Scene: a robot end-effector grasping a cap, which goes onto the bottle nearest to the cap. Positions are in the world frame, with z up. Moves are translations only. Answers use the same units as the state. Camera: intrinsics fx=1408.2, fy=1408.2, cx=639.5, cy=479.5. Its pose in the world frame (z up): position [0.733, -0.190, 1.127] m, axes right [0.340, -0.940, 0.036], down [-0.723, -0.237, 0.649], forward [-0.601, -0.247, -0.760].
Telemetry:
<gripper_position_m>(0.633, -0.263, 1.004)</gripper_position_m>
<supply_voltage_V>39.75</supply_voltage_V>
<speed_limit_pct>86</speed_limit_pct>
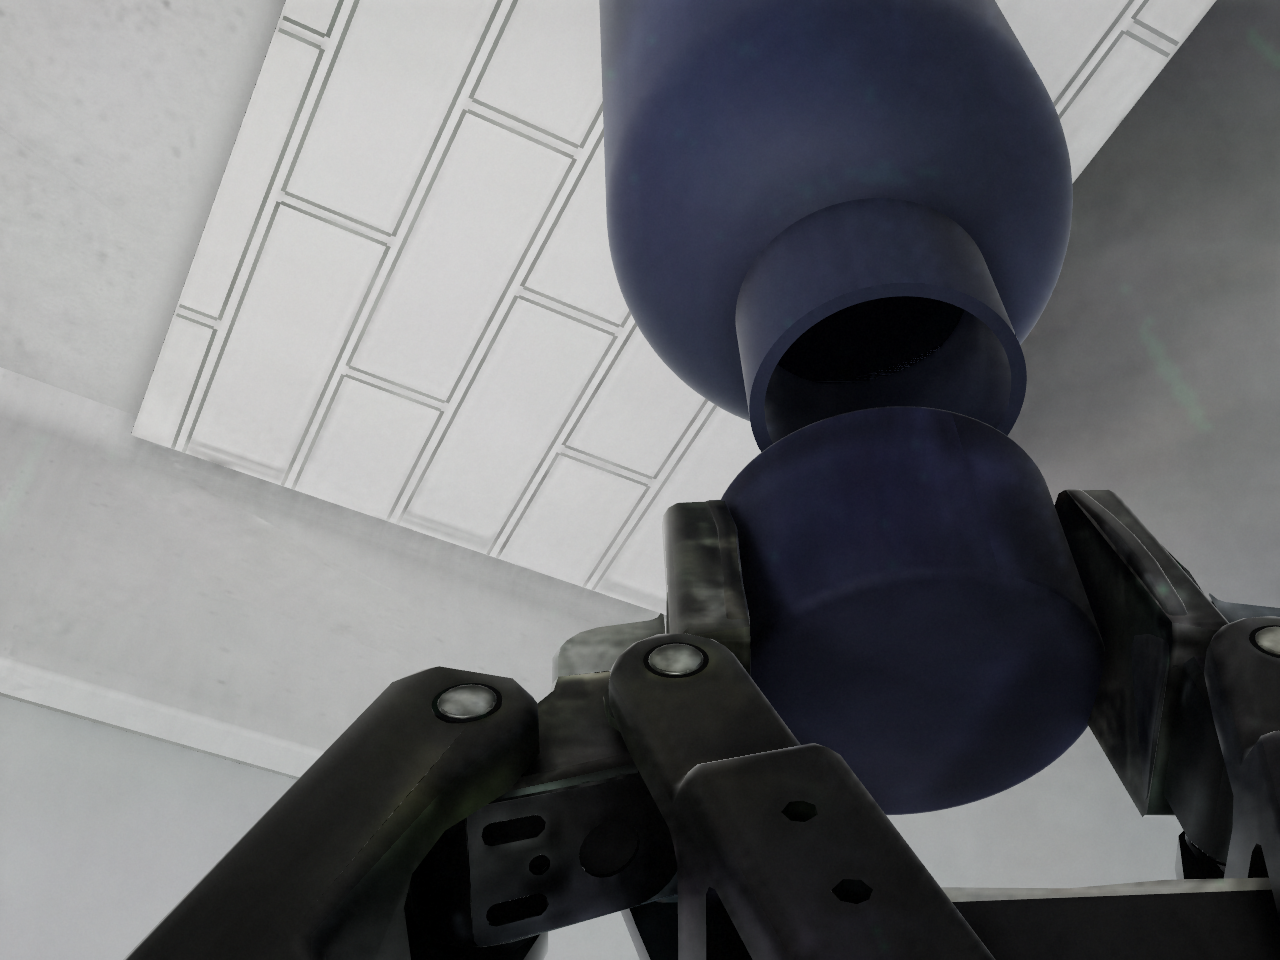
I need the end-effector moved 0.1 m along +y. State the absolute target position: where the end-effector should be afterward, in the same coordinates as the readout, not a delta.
(0.633, -0.163, 1.004)
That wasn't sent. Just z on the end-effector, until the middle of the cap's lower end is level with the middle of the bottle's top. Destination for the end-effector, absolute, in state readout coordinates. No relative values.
(0.633, -0.263, 0.985)
